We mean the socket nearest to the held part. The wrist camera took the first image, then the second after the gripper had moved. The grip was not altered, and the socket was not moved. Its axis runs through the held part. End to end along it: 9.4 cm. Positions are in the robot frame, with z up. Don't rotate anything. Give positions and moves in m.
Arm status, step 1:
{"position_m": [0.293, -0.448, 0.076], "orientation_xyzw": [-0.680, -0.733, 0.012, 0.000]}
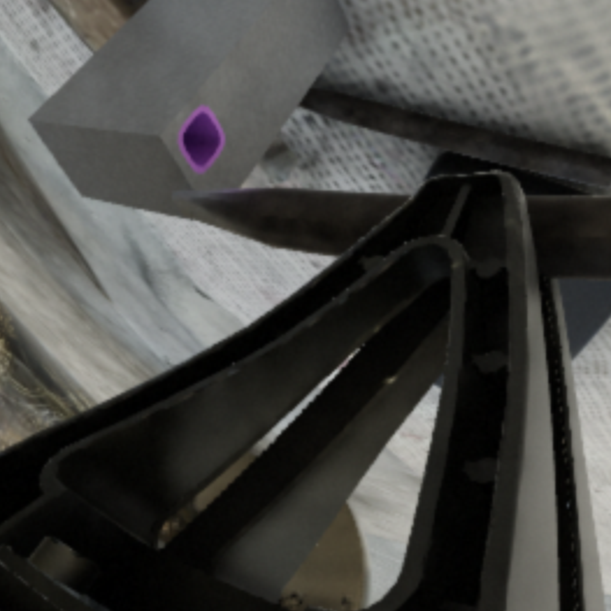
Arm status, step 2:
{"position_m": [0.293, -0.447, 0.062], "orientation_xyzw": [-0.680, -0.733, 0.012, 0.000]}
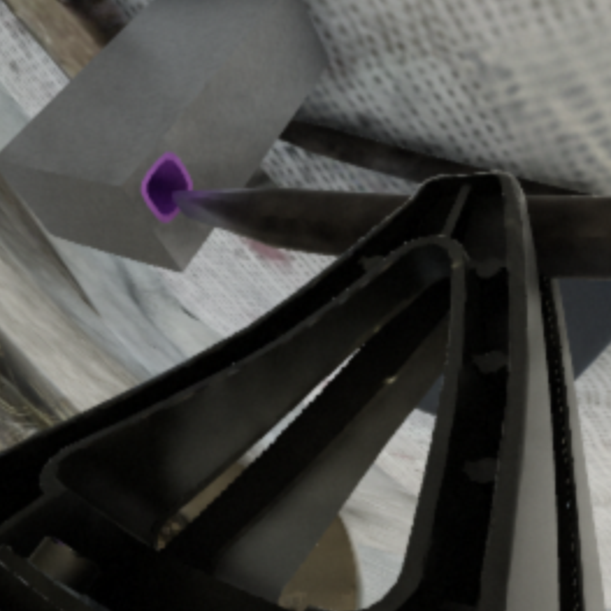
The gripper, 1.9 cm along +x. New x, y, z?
[0.312, -0.447, 0.062]
